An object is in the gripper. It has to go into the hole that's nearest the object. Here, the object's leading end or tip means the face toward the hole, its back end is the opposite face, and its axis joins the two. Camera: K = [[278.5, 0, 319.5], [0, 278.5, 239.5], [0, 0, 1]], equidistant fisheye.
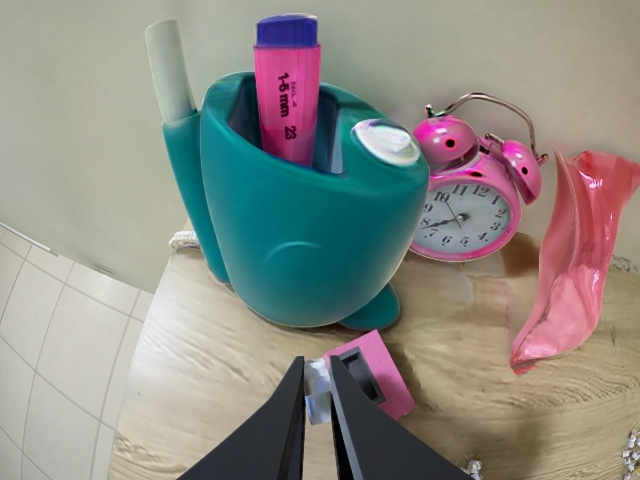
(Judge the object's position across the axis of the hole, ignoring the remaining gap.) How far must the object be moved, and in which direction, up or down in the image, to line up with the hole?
4.3 mm up
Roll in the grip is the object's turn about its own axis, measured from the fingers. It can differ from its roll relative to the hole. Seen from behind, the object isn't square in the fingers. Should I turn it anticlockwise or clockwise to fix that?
clockwise
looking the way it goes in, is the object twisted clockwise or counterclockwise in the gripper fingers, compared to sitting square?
counterclockwise
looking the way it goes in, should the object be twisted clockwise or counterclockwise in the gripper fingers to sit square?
clockwise
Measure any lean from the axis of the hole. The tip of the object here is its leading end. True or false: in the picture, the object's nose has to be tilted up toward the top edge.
False
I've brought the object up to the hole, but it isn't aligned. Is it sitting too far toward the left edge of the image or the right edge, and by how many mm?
The left edge, 24.4 mm
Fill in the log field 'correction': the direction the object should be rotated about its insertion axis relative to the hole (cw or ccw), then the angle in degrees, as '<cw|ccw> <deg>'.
ccw 13.0
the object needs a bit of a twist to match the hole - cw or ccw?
ccw
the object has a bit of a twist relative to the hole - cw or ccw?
cw
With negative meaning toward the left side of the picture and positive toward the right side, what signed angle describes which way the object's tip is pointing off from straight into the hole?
-5.5°
